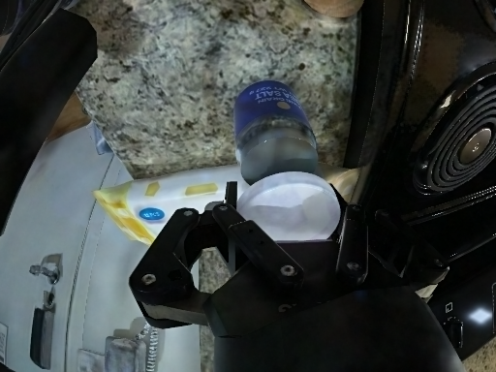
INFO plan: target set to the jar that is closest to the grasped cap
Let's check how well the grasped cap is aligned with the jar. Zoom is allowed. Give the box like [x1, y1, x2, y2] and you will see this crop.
[220, 70, 390, 240]
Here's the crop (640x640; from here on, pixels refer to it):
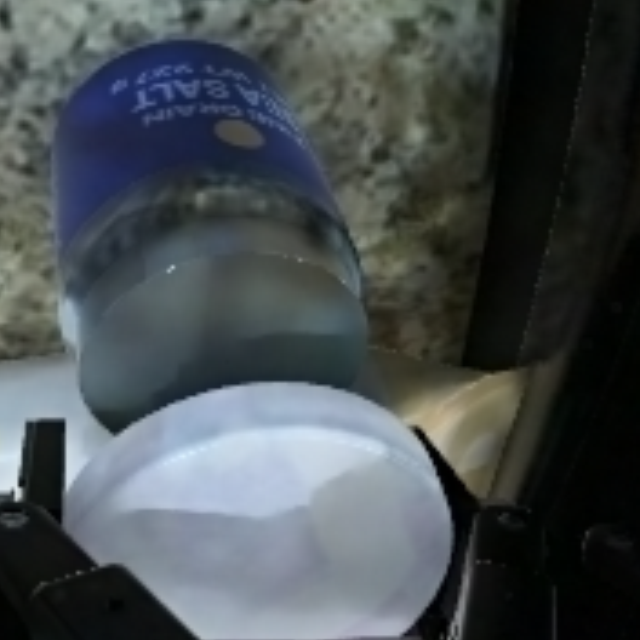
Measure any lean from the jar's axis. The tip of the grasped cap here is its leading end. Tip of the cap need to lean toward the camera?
Yes
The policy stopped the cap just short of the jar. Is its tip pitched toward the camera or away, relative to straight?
Its tip is pitched away from the camera.
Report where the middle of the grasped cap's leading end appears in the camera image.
(249, 539)
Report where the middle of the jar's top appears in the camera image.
(226, 367)
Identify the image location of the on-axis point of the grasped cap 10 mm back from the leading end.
(257, 583)
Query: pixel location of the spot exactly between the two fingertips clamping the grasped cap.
(220, 456)
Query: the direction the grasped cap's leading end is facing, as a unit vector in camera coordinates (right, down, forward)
[-0.02, -0.63, 0.77]
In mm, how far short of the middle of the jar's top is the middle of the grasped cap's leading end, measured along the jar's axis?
39 mm
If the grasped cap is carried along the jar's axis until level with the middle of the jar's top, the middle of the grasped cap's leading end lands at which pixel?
(212, 370)
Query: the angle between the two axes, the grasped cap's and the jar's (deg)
12 deg
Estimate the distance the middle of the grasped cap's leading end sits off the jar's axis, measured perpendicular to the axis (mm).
3 mm
